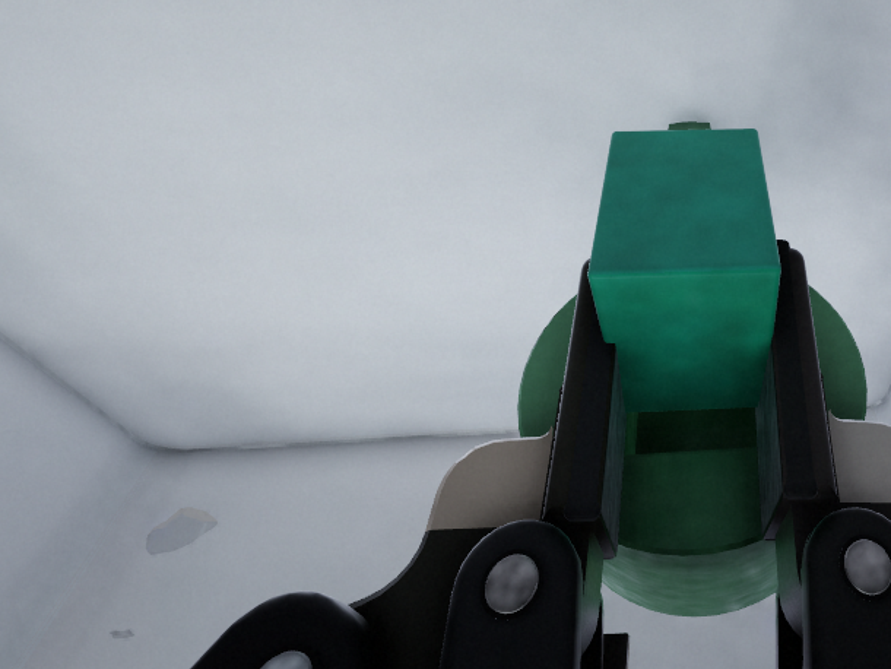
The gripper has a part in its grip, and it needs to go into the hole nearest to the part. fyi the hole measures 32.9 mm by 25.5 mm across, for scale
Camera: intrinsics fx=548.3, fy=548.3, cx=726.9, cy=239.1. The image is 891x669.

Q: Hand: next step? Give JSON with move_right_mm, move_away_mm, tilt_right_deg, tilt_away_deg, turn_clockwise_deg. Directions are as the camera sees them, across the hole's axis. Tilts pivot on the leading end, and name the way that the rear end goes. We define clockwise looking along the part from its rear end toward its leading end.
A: {"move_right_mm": -0.2, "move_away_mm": -0.8, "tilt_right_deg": -1, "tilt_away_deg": 2, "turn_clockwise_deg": 0}

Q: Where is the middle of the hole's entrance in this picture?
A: (693, 366)

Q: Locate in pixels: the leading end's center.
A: (692, 333)

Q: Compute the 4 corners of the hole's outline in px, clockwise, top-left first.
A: (631, 302), (753, 297), (772, 446), (618, 455)

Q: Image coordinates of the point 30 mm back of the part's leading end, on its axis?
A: (685, 204)

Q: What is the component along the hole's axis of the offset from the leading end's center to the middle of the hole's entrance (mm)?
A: 9.1 mm

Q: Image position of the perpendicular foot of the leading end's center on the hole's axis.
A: (691, 336)

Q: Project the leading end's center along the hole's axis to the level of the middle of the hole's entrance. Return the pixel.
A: (694, 362)

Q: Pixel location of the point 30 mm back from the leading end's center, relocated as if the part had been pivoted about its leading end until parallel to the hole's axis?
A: (682, 200)
